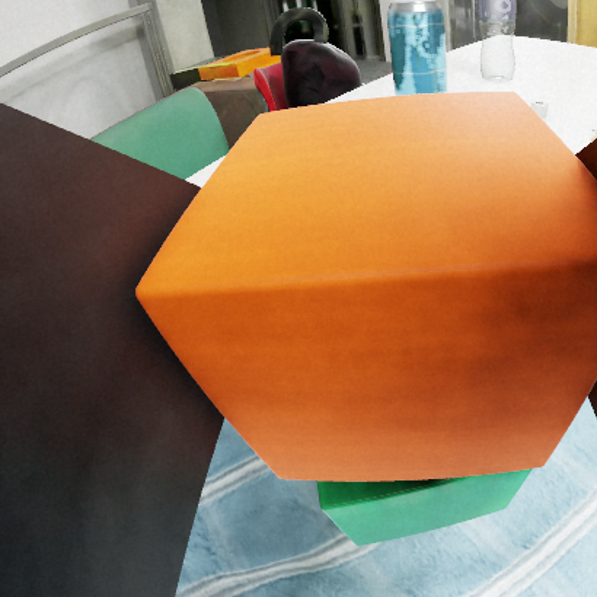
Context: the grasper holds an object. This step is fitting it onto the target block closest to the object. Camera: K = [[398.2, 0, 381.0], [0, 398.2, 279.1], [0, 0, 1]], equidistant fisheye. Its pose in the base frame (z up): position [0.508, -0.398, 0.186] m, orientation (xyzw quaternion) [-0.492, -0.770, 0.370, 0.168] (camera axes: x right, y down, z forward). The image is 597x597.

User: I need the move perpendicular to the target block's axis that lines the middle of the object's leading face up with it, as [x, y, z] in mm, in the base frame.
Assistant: [-1.7, -1.1, 0.0]
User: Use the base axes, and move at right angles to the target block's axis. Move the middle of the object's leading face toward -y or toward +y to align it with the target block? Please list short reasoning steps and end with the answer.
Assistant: Move to the right ≈ -0.1 mm, along [-0.50, 0.87, 0.00]
Move further from the camera ≈ 2.1 mm, along [-0.87, -0.50, 0.00]
y: -0.1 × 0.87 + 2.1 × -0.5 = -1.1 mm
Final answer: -y
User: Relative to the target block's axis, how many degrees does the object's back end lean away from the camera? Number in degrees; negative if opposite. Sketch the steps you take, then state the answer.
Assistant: Bottom at (407, 370)
50 mm back along its center line: (384, 147)
If it were straight, that would be at (383, 146)
The difference has a component of 0.3 px nearer to the camera
At about 2.95 px/mm, that's 0.3 / 2.95 = 0.1 mm
Its back end leans asin(0.1 / 50) = 0° that way
Final answer: 0
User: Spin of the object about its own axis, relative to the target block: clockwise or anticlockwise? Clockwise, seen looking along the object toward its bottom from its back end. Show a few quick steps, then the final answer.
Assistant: Across its bottom, its midline runs from (294, 374) to (521, 361)
Matched to the target block, that would run from (293, 394) to (514, 342)
So it's rolled about 12° clockwise
Final answer: Clockwise
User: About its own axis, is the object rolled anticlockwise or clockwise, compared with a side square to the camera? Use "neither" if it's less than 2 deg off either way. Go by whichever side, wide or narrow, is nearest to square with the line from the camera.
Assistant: Clockwise
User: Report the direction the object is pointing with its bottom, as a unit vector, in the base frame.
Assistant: [0.00, 0.00, -1.00]
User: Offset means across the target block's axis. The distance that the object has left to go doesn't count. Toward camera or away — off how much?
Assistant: 2.1 mm toward the camera.
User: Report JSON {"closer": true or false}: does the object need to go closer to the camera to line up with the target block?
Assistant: {"closer": false}
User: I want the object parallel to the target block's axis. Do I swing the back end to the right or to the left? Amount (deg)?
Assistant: 0 deg
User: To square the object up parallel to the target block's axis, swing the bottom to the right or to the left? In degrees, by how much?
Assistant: 0 deg
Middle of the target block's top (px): (408, 389)
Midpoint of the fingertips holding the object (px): (389, 225)
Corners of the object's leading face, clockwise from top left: (309, 295), (500, 282), (545, 468), (277, 480)
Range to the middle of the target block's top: 9.6 cm
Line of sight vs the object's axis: 34 deg
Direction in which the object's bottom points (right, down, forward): [0.10, 0.73, 0.67]
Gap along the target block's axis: 11.1 mm
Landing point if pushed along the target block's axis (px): (409, 396)
